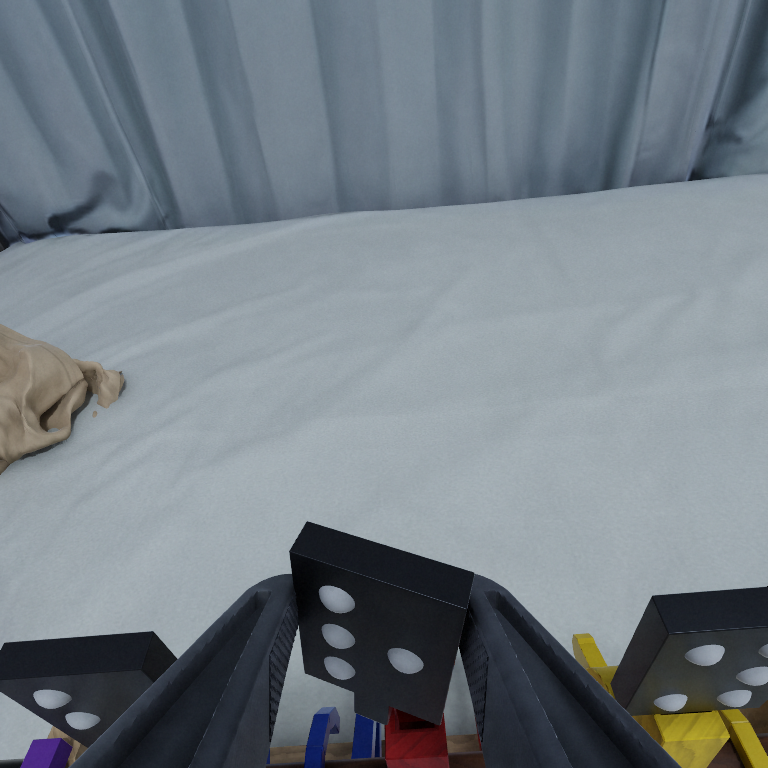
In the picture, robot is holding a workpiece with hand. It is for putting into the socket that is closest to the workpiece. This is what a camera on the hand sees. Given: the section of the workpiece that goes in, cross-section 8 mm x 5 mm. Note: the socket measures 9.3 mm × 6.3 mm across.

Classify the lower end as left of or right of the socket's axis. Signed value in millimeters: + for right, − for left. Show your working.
Lower end at [373, 713], socket at [413, 712]
Gap along the axis ≈ 4.2 mm
Pushed straight in, it lands at [376, 720]
Its miss has a component of 38.6 px left
Scale that way ≈ 4.32 px/mm
Offset = 38.6 / 4.32 = 8.9 mm
So: -8.9
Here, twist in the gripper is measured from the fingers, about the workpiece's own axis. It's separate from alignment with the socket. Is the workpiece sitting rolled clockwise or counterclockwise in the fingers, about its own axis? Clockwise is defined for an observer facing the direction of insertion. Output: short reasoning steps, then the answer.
Across its lower end, its midline runs from [359, 707] to [388, 718]
Square in the fingers, that would run from [358, 712] to [389, 713]
So it's rolled about 19° clockwise
So: Clockwise
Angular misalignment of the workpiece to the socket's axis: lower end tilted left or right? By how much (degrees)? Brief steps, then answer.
Lower end at [373, 713]
50 mm back along its center line: [379, 586]
If it were straight, that would be at [337, 591]
The difference has a component of 41.9 px right
At about 5.92 px/mm, that's 41.9 / 5.92 = 7.1 mm
Its upper end leans asin(7.1 / 50) = 8° that way, so its lower end points left
So: 8° left
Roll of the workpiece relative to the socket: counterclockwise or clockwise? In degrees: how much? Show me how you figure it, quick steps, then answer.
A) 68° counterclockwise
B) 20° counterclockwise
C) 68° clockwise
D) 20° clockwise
Across its lower end, its midline runs from [359, 707] to [388, 718]
Matched to the socket, that would run from [358, 713] to [389, 712]
So it's rolled about 20° clockwise
So: D
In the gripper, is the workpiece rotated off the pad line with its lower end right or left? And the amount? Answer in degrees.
0°
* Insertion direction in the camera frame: [0.11, 0.80, 0.59]
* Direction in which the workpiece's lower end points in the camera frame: [-0.03, 0.81, 0.58]
